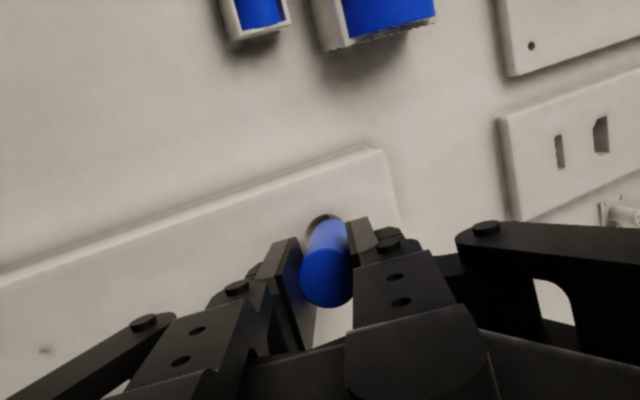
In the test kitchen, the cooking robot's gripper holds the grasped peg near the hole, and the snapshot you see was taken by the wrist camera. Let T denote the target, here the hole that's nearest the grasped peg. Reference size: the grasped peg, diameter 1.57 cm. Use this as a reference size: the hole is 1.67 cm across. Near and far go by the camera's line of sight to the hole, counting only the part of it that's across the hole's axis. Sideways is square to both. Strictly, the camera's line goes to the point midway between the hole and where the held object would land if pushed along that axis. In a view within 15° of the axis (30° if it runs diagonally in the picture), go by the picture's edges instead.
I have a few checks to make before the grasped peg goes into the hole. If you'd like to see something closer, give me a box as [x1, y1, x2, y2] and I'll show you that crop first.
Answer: [240, 120, 520, 400]
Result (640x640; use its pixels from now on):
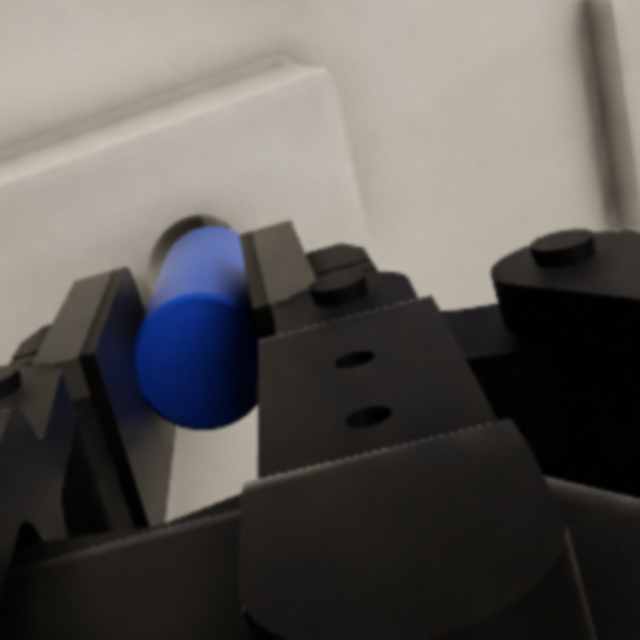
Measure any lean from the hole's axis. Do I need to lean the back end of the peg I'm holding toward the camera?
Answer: No.
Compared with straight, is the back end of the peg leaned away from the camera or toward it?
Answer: Toward the camera
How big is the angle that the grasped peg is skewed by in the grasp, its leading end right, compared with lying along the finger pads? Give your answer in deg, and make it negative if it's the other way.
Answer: 1
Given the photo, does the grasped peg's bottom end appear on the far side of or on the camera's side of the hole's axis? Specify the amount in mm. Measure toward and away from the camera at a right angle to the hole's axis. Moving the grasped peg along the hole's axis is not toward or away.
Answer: 0 mm
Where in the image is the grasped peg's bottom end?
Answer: x=213, y=276
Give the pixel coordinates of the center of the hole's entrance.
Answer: x=197, y=267
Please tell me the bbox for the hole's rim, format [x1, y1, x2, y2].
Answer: [148, 215, 244, 319]
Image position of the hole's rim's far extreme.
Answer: x=237, y=290
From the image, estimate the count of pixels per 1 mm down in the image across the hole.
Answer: 6.3
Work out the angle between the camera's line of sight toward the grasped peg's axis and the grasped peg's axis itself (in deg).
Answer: 11°
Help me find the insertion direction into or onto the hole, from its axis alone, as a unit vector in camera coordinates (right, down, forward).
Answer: [-0.40, -0.17, 0.90]
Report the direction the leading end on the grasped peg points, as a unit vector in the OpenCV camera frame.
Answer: [0.05, -0.12, 0.99]
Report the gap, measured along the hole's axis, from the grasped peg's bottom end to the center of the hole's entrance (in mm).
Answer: 6 mm
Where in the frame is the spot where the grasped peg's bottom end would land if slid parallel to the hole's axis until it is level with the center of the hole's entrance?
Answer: x=196, y=266
